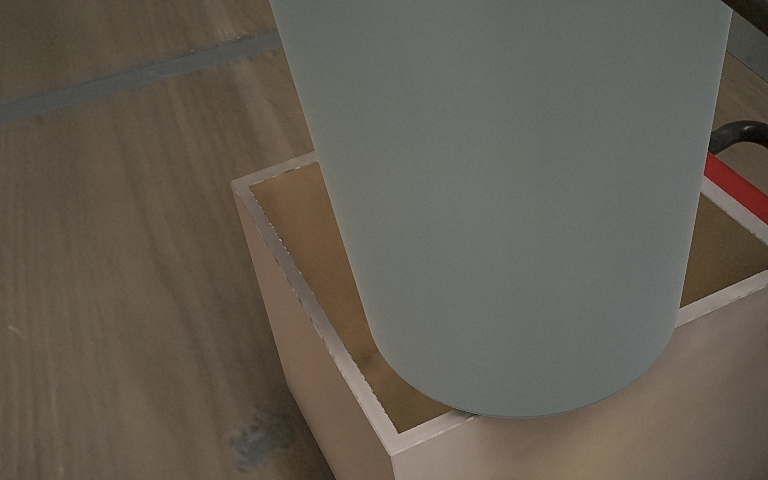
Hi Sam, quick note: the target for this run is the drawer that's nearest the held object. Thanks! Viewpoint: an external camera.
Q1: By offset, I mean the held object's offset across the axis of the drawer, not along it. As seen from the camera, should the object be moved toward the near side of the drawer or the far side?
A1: far
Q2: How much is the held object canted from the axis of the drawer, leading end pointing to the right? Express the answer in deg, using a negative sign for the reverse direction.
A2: 1
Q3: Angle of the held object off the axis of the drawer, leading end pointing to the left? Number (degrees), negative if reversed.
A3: -1
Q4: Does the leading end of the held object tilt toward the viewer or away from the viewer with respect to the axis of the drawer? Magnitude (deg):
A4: 3° away
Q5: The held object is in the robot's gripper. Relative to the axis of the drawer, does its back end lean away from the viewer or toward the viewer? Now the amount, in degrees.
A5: 3° toward
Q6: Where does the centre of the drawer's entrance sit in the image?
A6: (491, 220)
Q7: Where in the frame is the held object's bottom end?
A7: (519, 296)
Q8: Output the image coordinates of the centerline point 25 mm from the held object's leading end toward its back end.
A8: (514, 218)
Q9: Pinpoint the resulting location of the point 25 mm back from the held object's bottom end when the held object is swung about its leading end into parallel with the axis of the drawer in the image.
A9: (515, 213)
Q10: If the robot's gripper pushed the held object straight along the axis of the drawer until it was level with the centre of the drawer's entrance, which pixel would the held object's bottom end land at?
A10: (519, 307)
